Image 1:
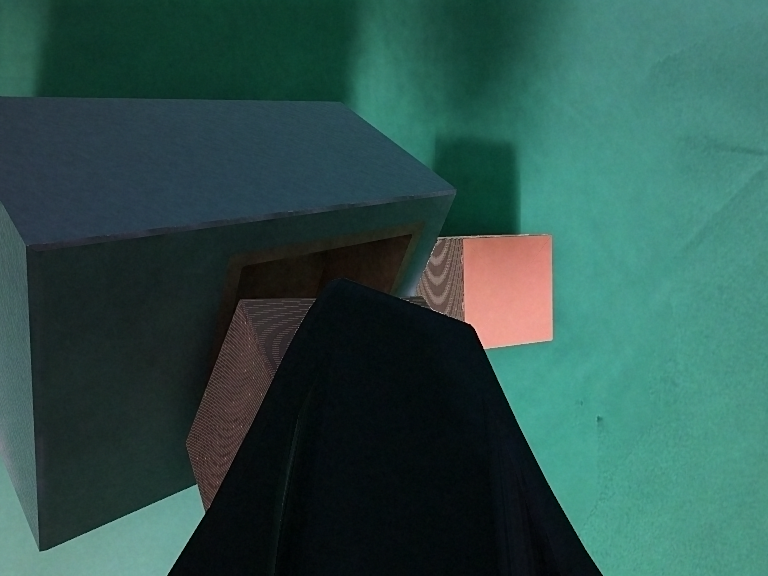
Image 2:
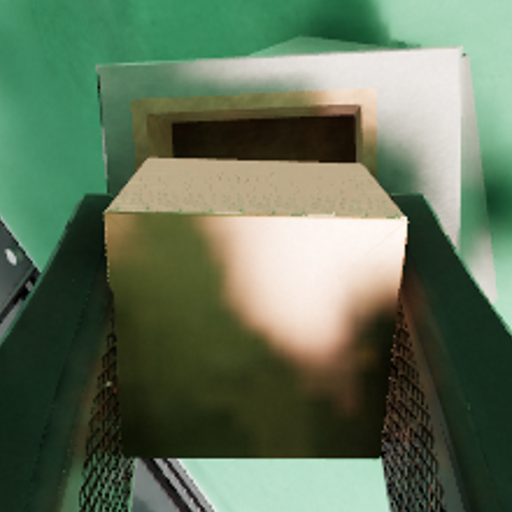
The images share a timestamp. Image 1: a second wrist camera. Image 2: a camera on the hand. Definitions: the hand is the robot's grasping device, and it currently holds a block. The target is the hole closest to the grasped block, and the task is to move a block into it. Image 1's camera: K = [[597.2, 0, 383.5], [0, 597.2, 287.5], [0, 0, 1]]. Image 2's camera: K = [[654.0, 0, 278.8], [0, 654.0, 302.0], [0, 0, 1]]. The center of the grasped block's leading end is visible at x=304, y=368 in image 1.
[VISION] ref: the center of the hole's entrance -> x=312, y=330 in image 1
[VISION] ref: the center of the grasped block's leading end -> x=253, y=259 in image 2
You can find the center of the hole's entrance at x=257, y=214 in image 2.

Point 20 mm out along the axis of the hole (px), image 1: x=388, y=416
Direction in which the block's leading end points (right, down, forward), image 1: [-0.43, -0.69, 0.58]
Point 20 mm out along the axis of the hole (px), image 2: x=243, y=223
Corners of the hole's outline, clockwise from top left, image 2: x=145, y=113, x=361, y=103, x=364, y=311, x=161, y=316
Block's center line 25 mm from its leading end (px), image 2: x=254, y=329
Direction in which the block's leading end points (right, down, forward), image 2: [-0.04, -0.39, 0.92]
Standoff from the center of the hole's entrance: 0.7 cm
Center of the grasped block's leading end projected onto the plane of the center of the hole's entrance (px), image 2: x=258, y=253
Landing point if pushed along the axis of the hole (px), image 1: x=280, y=339
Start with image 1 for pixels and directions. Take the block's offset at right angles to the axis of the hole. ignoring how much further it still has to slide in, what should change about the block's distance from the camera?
make it farther
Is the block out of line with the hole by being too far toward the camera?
Yes
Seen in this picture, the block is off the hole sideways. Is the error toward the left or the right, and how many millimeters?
Toward the left, 5 mm
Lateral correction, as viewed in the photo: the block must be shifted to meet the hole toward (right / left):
Right
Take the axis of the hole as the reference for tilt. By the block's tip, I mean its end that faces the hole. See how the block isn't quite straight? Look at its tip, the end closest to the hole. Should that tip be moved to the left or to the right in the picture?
Left
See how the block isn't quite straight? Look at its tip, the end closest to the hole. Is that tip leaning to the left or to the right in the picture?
Right
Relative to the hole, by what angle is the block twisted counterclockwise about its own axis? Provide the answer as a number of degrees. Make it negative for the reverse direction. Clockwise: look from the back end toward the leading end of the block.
-4
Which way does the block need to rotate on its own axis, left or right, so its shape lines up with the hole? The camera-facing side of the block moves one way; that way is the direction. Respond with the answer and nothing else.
Left
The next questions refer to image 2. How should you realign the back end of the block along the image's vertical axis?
Tilt it up
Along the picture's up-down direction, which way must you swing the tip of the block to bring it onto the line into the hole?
Downward
